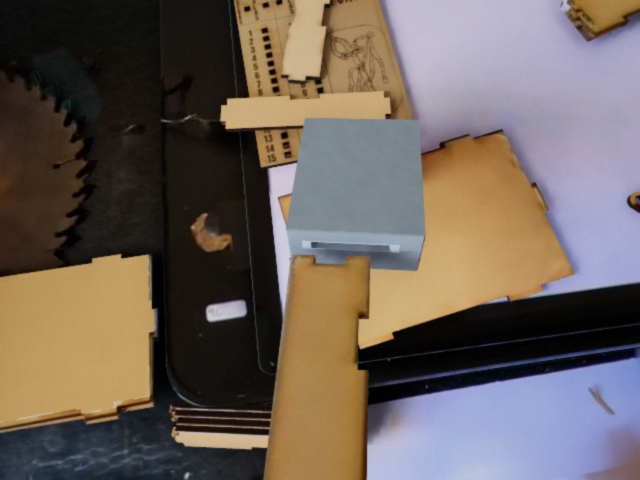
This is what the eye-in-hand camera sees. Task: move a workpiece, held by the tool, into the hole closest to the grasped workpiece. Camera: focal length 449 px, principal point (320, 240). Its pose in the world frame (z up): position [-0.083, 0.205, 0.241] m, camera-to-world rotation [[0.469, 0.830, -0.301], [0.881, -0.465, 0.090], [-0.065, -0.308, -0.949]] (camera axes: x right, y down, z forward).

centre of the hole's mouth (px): (350, 246)
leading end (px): (330, 257)
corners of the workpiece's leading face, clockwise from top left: (290, 254), (370, 255), (370, 260), (292, 258)
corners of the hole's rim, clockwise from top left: (310, 241), (390, 245), (389, 251), (311, 247)
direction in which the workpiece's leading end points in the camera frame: [0.07, -0.85, 0.53]
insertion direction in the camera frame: [0.09, -0.80, 0.59]

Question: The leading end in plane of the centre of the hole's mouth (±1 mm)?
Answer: no
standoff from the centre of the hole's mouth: 5.4 mm
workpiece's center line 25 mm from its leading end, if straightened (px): (323, 328)
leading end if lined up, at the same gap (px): (349, 260)
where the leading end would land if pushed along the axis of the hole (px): (331, 243)

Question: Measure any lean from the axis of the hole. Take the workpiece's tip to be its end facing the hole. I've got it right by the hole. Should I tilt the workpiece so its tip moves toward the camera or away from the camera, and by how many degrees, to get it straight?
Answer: Tip away from the camera, 5°

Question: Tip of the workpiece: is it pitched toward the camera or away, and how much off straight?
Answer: Toward, 5°

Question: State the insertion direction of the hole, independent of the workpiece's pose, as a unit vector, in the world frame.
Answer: [-0.80, 0.51, -0.32]

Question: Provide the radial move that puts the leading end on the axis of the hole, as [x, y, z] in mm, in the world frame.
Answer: [3.5, 5.0, -0.9]

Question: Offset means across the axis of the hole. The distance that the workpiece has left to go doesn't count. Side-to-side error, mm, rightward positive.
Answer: -6.1 mm

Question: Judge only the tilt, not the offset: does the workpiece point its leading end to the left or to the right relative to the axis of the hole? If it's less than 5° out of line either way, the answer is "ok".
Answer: ok

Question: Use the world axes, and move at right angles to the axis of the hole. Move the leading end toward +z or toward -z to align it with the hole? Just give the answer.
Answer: -z
